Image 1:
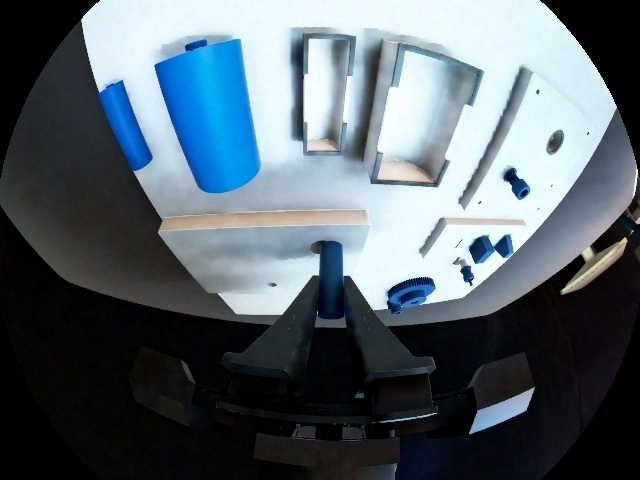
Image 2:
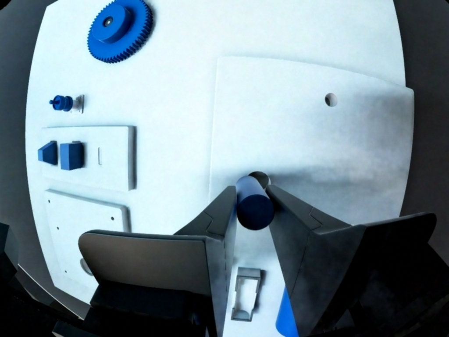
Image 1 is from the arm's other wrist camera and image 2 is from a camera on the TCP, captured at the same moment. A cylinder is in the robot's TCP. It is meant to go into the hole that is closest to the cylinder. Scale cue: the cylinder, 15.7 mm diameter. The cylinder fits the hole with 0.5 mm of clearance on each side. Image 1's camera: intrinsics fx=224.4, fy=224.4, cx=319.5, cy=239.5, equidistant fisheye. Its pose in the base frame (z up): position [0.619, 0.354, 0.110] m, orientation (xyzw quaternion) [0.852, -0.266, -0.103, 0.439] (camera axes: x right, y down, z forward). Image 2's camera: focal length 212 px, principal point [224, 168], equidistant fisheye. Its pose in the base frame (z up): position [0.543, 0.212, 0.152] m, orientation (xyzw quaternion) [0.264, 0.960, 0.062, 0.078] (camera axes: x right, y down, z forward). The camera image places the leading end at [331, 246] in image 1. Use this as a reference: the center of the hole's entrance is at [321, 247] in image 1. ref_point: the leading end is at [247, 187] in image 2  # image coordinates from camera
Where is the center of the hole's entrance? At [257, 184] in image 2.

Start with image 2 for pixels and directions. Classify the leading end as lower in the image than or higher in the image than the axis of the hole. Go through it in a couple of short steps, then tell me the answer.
Leading end at [247, 187], hole at [257, 184]
Gap along the axis ≈ 1.1 mm
Pushed straight in, it lands at [247, 187]
Its miss has a component of 3.2 px toward the bottom of the picture
Scale that way ≈ 1.53 px/mm
Offset = 3.2 / 1.53 = 2.1 mm
Answer: Lower
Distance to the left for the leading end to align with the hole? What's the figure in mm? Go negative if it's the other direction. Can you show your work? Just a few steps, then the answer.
Leading end at [247, 187], hole at [257, 184]
Gap along the axis ≈ 1.1 mm
Pushed straight in, it lands at [247, 187]
Its miss has a component of 10.0 px to the left
Scale that way ≈ 1.57 px/mm
Offset = 10.0 / 1.57 = 6.4 mm
Answer: -6.4
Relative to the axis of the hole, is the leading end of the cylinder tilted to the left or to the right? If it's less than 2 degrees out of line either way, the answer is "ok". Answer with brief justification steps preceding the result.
Leading end at [247, 187]
30 mm back along its center line: [251, 200]
If it were straight, that would be at [246, 202]
The difference has a component of 5.1 px to the right
At about 2.02 px/mm, that's 5.1 / 2.02 = 2.5 mm
Its tail end leans asin(2.5 / 30) = 5° that way, so its leading end points to the left
Answer: Left
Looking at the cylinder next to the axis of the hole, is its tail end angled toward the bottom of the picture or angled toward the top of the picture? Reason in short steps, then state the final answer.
Leading end at [247, 187]
30 mm back along its center line: [251, 200]
If it were straight, that would be at [246, 202]
The difference has a component of 2.3 px toward the top of the picture
At about 1.92 px/mm, that's 2.3 / 1.92 = 1.2 mm
Its tail end leans asin(1.2 / 30) = 2° that way, so its leading end points toward the bottom of the picture
Answer: Up
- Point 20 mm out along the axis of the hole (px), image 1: [323, 273]
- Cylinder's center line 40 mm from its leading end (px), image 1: [331, 302]
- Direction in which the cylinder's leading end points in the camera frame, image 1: [0.03, -0.83, 0.56]
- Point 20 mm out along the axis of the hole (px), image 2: [258, 193]
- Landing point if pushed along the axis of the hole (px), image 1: [331, 245]
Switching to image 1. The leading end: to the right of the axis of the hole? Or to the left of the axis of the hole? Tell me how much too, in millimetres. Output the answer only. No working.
Right, 6.5 mm
